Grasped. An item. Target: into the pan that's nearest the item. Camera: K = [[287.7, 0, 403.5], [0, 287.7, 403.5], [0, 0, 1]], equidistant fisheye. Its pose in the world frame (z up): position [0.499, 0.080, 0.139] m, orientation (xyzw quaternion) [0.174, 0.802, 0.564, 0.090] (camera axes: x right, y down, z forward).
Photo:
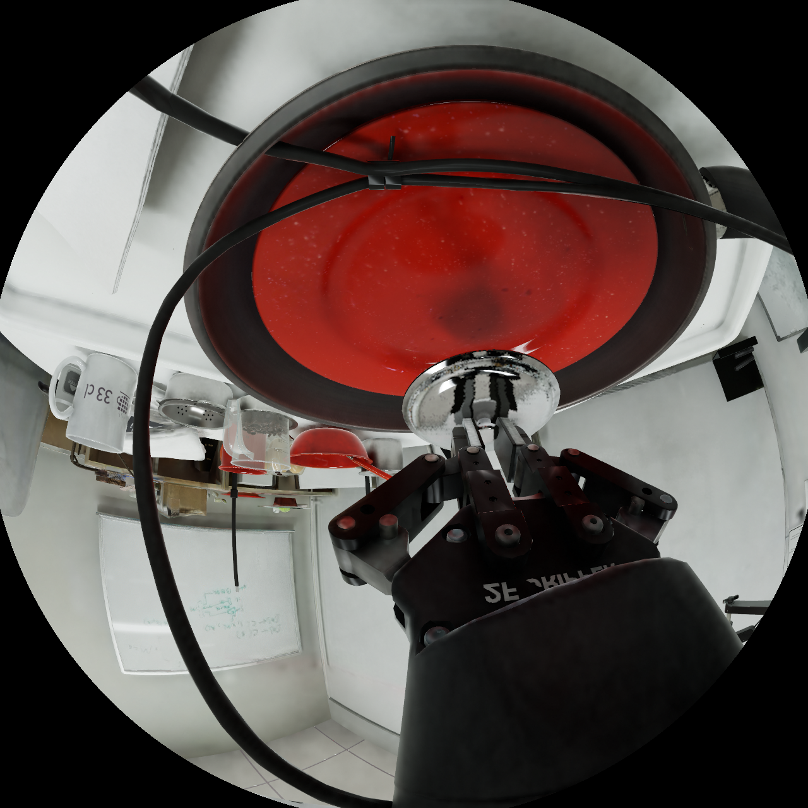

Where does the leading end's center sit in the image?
(482, 410)

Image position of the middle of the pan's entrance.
(471, 365)

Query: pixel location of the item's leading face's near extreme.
(473, 350)

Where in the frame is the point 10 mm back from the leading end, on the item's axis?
(484, 423)

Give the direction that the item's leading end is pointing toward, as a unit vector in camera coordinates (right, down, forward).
[0.05, -0.78, 0.62]

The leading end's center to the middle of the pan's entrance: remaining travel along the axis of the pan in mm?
24.7 mm

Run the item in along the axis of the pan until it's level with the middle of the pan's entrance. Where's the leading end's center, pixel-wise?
(476, 373)

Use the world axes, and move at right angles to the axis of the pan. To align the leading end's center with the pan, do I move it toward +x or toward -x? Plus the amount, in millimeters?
+x, 1.1 mm

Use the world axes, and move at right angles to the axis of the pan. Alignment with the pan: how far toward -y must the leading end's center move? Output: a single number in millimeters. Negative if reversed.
+11.8

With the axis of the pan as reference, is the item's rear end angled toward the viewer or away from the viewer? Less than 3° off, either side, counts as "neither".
toward

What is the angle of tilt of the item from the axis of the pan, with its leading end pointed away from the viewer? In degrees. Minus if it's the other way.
+19

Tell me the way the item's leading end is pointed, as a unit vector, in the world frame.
[0.03, 0.32, -0.95]

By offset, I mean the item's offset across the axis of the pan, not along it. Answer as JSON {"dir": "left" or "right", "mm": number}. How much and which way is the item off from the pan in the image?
{"dir": "right", "mm": 2.2}

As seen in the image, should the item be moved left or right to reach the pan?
Left

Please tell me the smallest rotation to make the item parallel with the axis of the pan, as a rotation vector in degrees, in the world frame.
[-19, 2, 0]

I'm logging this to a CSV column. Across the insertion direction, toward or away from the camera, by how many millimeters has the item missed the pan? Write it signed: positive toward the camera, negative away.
-11.6

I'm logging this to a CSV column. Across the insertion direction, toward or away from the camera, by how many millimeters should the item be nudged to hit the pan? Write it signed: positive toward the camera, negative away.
11.6

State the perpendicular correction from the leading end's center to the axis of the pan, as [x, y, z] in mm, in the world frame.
[1.1, -11.8, 0.0]
